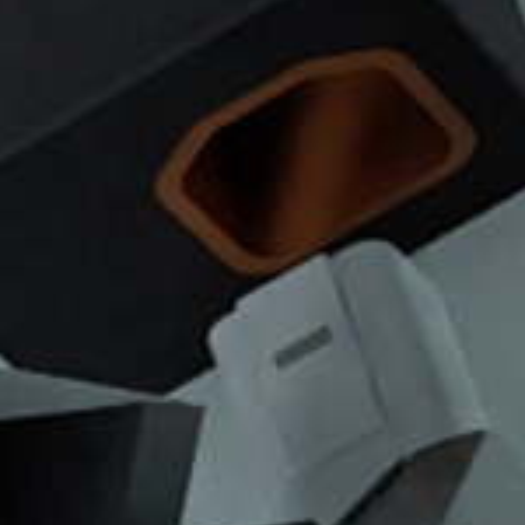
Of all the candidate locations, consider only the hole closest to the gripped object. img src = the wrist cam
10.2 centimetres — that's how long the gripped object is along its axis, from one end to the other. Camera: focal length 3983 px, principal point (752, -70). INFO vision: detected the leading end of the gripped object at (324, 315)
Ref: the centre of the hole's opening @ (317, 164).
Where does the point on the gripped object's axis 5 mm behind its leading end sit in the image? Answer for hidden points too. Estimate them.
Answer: (354, 400)
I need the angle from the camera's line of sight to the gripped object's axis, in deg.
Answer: 56.1
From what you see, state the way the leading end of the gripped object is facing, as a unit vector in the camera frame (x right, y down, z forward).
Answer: [-0.34, -0.73, 0.60]
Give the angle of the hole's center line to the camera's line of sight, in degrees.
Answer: 50.9
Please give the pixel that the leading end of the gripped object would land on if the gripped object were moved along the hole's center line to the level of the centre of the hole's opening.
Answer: (284, 198)
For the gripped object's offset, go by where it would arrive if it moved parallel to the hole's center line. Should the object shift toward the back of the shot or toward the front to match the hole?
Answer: Toward the front
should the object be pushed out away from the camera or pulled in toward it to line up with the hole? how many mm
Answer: pulled in toward the camera, 1.7 mm
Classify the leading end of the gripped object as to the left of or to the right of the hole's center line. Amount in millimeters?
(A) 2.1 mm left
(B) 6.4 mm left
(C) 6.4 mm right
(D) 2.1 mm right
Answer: A
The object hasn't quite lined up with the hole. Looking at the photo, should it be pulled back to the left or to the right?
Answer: It should be pulled back to the right.
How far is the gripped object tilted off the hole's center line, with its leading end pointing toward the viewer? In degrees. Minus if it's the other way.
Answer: 3.1
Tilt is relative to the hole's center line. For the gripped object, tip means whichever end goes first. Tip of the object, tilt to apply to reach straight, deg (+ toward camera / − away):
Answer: -3.1°
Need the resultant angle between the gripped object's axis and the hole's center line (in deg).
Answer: 3.1
